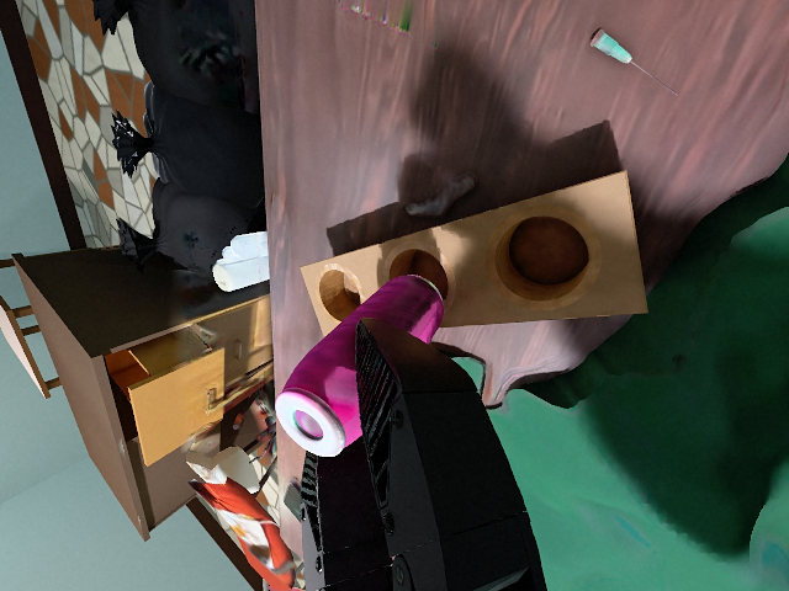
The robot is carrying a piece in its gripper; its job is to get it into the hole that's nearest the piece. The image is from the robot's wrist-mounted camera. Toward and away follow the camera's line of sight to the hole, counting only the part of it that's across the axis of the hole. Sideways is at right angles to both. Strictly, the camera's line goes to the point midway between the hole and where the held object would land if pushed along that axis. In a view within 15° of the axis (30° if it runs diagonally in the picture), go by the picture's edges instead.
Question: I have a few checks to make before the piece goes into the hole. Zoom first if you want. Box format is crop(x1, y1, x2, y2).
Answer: crop(190, 160, 520, 490)
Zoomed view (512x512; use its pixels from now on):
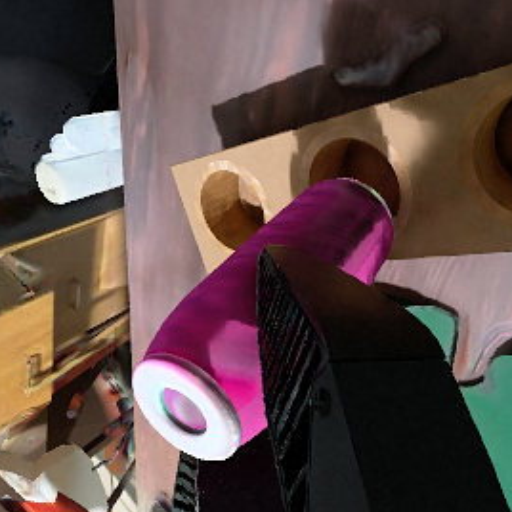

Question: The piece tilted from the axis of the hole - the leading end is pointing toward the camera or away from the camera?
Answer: away

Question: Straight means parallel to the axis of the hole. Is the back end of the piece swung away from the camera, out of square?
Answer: No

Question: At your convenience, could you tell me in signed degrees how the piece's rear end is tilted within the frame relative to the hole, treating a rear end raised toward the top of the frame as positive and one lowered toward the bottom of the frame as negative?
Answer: -9°

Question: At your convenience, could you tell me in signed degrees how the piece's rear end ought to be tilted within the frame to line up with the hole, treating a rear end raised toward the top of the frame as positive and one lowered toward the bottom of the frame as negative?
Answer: +9°

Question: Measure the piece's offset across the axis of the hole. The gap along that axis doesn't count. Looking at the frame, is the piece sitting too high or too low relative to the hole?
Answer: Too low

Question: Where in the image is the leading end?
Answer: x=349, y=219

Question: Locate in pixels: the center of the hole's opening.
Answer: x=352, y=189

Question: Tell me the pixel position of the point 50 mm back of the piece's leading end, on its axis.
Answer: x=290, y=287

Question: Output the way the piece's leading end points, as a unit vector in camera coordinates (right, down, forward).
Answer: [0.43, -0.42, 0.80]

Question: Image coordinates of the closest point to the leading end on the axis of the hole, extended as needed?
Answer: x=337, y=197

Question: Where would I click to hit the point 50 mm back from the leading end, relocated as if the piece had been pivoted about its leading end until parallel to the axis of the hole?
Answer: x=273, y=269

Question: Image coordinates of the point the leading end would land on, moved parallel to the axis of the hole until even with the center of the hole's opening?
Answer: x=363, y=210
